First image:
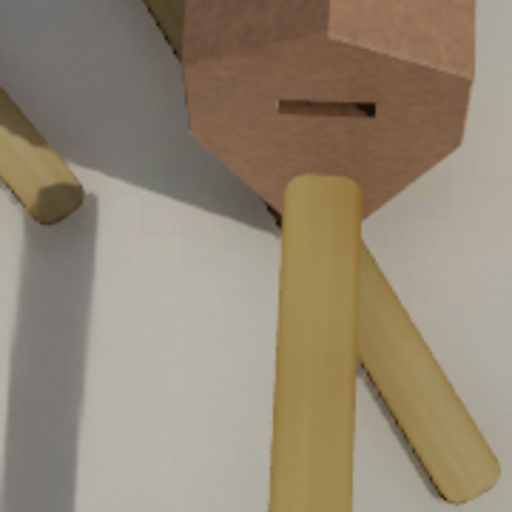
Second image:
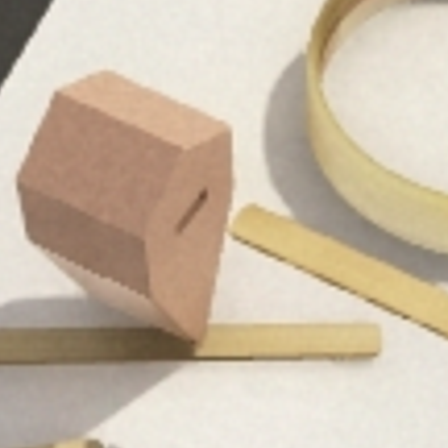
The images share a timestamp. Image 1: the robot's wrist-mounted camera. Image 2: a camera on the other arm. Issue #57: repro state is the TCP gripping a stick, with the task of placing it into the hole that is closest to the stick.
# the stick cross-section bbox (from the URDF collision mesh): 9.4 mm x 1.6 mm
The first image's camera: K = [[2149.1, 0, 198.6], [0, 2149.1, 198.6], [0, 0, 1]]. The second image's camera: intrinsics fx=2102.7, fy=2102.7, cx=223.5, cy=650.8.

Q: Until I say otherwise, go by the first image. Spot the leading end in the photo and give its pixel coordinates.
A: (323, 177)
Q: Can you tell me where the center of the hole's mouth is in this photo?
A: (326, 108)
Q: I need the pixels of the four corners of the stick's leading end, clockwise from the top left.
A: (287, 173), (360, 177), (359, 182), (286, 178)
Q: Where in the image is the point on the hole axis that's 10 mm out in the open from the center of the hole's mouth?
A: (323, 182)
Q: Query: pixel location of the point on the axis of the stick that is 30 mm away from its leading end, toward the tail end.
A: (313, 418)
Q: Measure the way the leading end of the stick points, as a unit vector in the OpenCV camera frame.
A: [0.06, -0.93, 0.37]
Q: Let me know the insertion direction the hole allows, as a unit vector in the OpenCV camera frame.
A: [0.06, -0.93, 0.37]
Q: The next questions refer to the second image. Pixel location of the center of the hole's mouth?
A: (191, 212)
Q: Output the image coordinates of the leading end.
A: (236, 218)
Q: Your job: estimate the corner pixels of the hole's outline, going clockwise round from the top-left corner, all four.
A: (205, 186), (206, 199), (177, 238), (175, 225)
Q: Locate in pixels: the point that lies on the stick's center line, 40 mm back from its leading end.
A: (401, 294)
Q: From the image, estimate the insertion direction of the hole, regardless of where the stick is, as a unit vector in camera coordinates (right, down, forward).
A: [-0.85, -0.45, 0.27]
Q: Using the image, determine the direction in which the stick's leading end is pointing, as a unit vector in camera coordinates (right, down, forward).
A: [-0.85, -0.45, 0.27]
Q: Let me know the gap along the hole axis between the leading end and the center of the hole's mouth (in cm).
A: 1.15 cm
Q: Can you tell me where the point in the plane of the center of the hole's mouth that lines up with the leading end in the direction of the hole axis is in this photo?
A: (190, 196)
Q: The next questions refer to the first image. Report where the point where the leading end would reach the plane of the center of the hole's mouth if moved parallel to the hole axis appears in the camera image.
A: (327, 91)
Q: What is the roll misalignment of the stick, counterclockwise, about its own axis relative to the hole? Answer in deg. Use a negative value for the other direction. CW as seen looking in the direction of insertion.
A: -2
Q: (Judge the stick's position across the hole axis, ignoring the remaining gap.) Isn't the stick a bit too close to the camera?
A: Yes
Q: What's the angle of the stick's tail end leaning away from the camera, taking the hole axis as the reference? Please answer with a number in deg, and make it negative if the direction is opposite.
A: 0
